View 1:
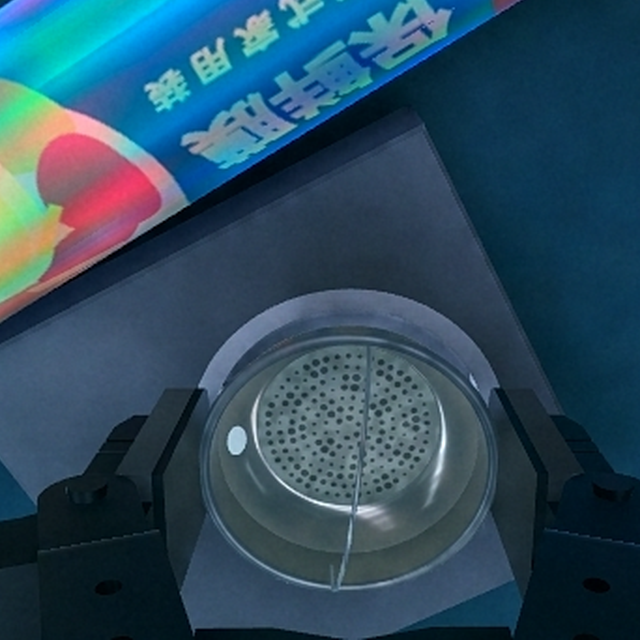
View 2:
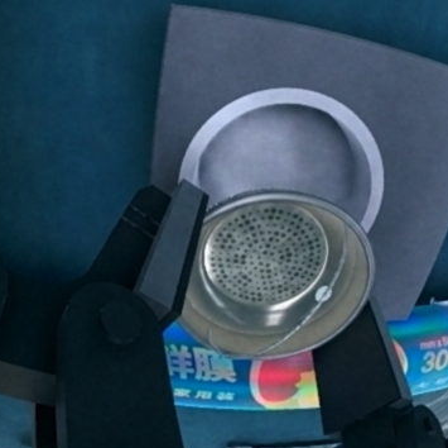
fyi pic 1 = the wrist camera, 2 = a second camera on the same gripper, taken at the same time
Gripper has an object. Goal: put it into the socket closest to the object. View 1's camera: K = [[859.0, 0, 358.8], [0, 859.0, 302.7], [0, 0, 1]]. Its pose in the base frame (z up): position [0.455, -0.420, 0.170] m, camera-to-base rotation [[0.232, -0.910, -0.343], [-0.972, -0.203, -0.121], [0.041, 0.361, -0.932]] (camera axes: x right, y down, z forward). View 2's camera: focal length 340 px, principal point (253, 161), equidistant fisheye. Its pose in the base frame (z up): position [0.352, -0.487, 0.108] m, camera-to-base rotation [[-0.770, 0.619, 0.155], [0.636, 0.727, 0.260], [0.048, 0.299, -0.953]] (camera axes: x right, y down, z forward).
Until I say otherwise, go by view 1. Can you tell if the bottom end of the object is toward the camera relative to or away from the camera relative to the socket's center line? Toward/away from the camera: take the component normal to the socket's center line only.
toward
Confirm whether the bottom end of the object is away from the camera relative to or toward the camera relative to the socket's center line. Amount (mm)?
toward, 12.6 mm
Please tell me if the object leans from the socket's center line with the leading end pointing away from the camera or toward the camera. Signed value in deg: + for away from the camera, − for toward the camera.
-1
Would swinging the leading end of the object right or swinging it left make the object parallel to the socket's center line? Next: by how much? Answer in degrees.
left, 1°
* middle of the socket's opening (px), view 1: (349, 436)
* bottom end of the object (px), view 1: (348, 427)
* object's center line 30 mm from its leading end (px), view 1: (350, 527)
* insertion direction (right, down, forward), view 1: [-0.04, -0.36, 0.93]
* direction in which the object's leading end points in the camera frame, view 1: [-0.02, -0.37, 0.93]
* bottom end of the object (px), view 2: (266, 257)
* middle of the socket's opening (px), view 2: (284, 195)
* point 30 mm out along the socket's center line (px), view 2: (301, 246)
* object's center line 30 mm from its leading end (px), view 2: (281, 337)
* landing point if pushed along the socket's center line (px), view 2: (261, 226)
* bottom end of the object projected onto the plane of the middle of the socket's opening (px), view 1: (345, 382)
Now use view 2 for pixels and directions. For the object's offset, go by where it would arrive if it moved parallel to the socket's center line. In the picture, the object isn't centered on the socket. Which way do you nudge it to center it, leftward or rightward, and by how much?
Rightward, 9.3 mm
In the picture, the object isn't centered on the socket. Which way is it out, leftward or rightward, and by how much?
Leftward, 9.3 mm
